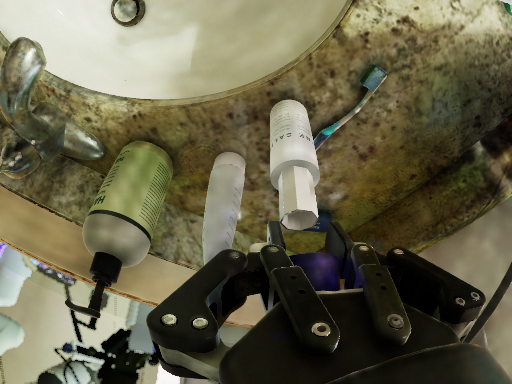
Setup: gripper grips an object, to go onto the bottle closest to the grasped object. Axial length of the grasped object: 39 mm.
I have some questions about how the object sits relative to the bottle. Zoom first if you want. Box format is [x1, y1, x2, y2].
[240, 160, 370, 290]
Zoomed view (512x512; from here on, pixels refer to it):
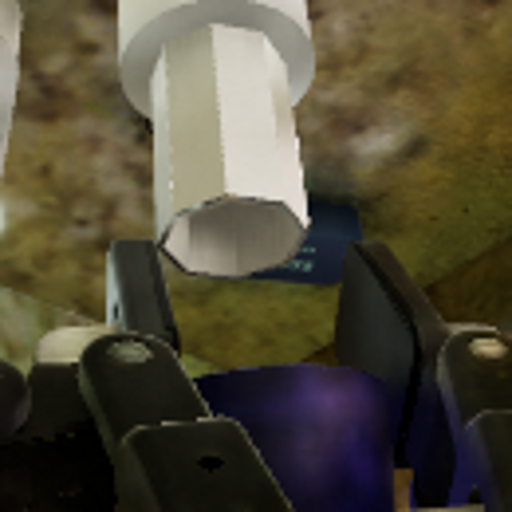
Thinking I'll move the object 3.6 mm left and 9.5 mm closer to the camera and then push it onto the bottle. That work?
Not yet. Tilt the object's rear end 10° closer to the camera, pivoting on its leading end. Then make that move, and guide it straight on.
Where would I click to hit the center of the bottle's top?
[233, 239]
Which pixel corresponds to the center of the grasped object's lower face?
[270, 399]
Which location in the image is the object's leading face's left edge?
[153, 406]
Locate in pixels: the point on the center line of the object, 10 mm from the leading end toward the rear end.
[273, 464]
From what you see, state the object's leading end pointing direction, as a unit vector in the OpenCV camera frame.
[0.02, -0.85, 0.52]
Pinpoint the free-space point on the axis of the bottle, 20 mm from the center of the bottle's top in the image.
[242, 353]
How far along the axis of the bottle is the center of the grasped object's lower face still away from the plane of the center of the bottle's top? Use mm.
23.2 mm
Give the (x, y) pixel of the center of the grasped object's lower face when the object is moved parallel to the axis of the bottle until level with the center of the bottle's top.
[259, 271]
